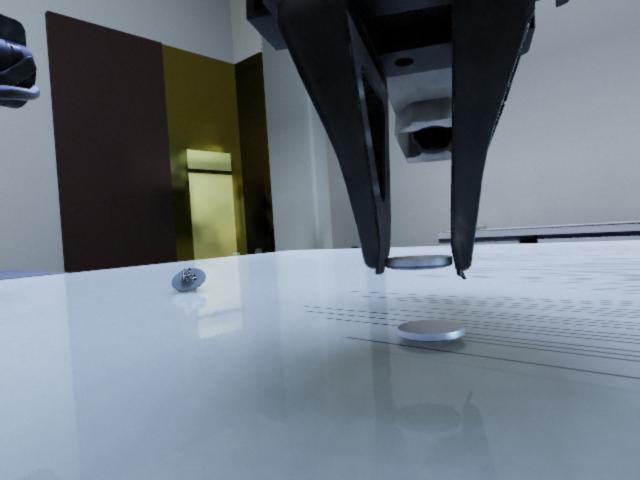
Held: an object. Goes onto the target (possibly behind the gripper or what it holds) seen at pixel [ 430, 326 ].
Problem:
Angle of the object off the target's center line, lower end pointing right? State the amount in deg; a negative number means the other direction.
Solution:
-1
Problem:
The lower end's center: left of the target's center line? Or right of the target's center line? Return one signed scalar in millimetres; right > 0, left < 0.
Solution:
-2
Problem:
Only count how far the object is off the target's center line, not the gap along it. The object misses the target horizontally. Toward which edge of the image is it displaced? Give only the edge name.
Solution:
left
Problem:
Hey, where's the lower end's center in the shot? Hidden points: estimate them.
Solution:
[418, 267]
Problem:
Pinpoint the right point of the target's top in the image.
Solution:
[464, 325]
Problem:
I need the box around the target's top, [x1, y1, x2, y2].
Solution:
[397, 319, 464, 333]
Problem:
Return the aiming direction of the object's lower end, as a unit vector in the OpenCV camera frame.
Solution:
[0.05, 1.00, 0.01]
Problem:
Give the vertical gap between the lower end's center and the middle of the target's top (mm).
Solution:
18
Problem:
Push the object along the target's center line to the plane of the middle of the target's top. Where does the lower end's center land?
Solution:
[422, 327]
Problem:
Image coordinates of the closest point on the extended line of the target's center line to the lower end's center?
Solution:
[426, 266]
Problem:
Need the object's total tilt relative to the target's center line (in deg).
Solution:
1
